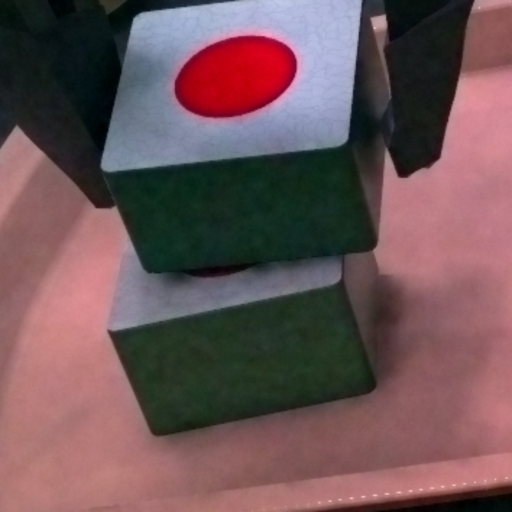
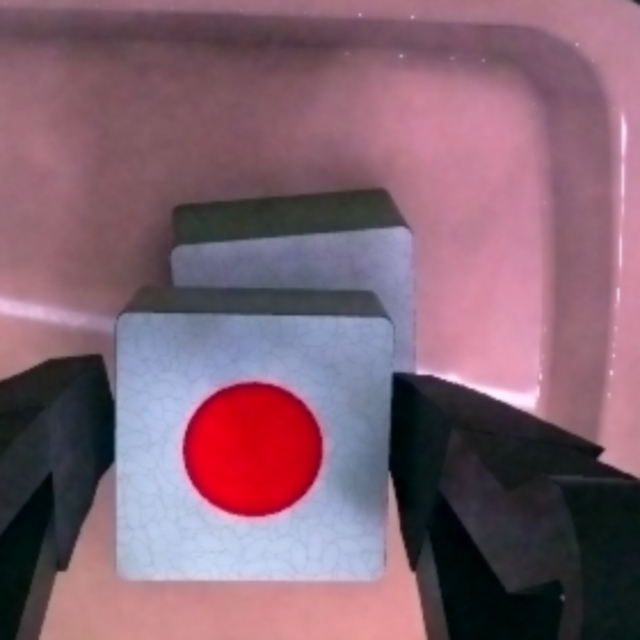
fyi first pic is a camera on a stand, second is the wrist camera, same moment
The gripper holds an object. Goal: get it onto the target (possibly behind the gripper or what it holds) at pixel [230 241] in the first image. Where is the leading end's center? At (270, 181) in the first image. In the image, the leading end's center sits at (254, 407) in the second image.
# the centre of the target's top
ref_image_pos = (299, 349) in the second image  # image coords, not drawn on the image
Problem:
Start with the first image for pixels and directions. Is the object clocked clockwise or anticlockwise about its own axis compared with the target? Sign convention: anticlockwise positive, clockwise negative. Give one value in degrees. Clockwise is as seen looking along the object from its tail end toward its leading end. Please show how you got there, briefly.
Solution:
Across its leading end, its midline runs from (158, 194) to (385, 169)
Matched to the target, that would run from (157, 201) to (385, 161)
So it's rolled about 6° clockwise
Answer: -6
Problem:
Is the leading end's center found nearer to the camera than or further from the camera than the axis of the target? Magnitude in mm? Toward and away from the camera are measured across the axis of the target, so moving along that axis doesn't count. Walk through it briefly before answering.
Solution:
The first image: leading end at (270, 181), target at (230, 241)
The second image: leading end at (254, 407), target at (299, 349)
Let g be the gap along the axis, d the offset away from the first image's camera, and s the offset to the right in the first image
s ≈ 9.0 mm
In the first image it looks 6.6 mm out along the axis: 0.88 g + 0.48 d - 0.01 s = 6.6
In the second image it looks 7.1 mm out along the axis: 0.42 g + 0.9 d + 0.08 s = 7.1
Solving: g = 5.0 mm, d = 4.8 mm
Answer: further, 4.8 mm
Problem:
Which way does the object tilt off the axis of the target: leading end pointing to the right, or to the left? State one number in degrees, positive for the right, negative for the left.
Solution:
0
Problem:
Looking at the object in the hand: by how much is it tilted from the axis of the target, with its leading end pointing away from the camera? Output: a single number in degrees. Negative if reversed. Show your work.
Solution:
If it were straight, the object would be seen about 62° from end-on
It's seen about 50° from end-on
Its tail end leans 62 - 50 = 12° nearer to the camera, so its leading end points further from the camera
Answer: 12
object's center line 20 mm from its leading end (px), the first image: (237, 81)
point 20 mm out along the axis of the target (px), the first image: (190, 129)
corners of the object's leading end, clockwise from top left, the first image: (172, 116), (391, 92), (379, 253), (141, 277)
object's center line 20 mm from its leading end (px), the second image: (253, 447)
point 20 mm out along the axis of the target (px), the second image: (312, 409)
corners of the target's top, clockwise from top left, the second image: (166, 245), (415, 224), (420, 443), (190, 467)
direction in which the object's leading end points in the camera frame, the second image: [-0.05, -0.15, 0.99]
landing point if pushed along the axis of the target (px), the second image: (252, 392)
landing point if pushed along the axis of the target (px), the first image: (280, 209)
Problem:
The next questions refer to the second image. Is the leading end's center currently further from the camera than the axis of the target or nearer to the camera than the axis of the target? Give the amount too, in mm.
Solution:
further, 5.9 mm
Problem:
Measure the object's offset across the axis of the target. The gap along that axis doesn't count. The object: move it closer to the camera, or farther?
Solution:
Closer
